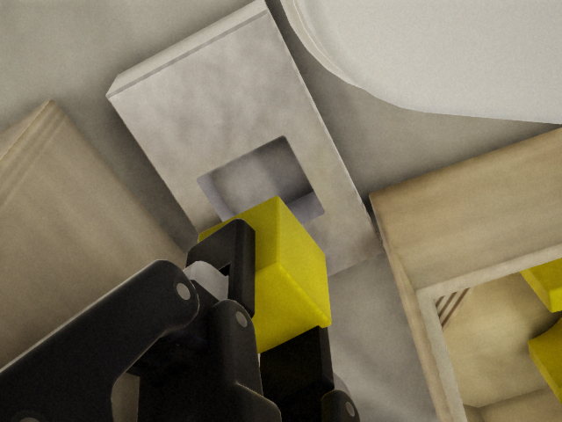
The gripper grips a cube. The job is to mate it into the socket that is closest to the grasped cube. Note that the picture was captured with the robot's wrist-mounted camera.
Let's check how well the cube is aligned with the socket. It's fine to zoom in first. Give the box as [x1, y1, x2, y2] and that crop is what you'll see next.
[140, 50, 460, 370]
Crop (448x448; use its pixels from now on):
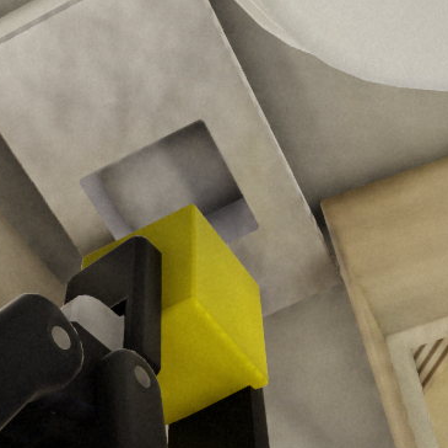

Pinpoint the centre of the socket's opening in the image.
(171, 204)

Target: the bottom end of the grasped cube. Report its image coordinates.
(172, 271)

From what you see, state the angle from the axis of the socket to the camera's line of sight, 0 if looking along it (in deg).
27

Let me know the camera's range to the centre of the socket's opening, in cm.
19.0 cm

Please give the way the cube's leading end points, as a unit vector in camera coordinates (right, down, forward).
[-0.01, -0.64, 0.77]

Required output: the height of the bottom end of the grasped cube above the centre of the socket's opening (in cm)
0.74

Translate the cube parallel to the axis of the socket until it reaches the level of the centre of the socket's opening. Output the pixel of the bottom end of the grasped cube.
(170, 254)

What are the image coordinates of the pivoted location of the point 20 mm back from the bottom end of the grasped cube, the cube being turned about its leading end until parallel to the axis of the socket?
(177, 320)

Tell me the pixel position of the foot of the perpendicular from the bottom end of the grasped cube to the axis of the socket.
(173, 219)

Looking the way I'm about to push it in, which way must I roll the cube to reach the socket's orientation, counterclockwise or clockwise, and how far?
Clockwise, 6°.

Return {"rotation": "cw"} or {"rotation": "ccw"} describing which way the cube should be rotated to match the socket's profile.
{"rotation": "cw"}

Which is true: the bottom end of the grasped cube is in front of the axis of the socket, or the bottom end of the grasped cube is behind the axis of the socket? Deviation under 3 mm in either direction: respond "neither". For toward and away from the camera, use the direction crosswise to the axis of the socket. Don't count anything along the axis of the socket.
Behind

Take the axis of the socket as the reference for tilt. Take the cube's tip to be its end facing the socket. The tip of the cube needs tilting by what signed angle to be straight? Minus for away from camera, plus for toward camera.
-11°

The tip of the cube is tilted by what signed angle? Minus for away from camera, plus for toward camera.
+11°

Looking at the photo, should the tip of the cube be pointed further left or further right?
It should be pointed further left.

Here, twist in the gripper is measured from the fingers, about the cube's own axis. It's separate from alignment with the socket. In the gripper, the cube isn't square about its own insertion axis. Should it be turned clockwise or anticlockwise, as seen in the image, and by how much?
anticlockwise, 6°

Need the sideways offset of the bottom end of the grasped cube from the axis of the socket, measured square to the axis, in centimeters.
1.35

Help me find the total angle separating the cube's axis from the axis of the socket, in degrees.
12
